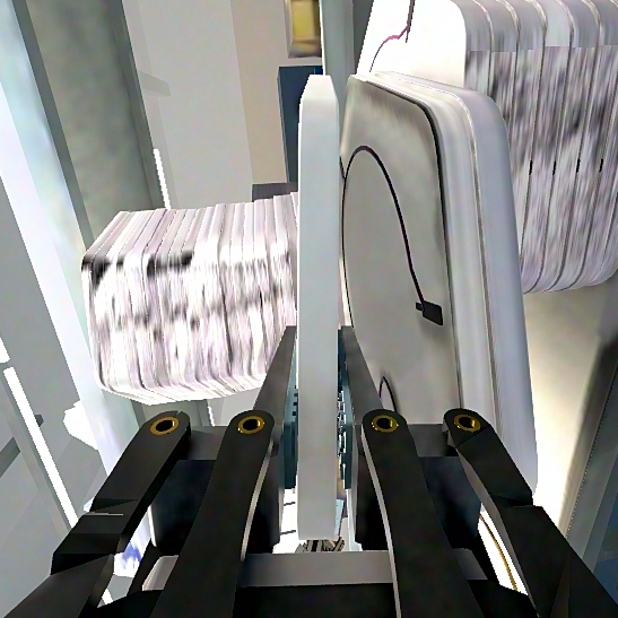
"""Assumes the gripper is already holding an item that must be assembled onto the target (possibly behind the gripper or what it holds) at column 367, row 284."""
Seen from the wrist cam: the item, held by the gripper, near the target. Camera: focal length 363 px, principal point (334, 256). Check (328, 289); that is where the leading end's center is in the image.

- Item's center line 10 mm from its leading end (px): (312, 289)
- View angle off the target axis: 78°
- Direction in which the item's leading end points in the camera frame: [1.00, 0.01, 0.04]
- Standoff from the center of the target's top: 26 mm
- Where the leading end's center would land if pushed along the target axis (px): (368, 285)
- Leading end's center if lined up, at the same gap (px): (328, 288)
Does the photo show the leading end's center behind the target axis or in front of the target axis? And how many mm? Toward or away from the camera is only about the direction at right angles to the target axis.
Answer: Unclear from this view: somewhere between 13 mm in front and 2 mm behind. I'd look again from closer, or from another side.
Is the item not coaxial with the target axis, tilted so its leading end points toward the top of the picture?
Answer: No
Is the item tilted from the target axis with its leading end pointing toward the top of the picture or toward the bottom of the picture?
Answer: Down
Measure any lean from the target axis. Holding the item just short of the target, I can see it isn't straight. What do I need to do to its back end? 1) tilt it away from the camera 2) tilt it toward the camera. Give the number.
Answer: 2
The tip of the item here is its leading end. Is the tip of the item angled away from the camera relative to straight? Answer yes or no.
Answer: no
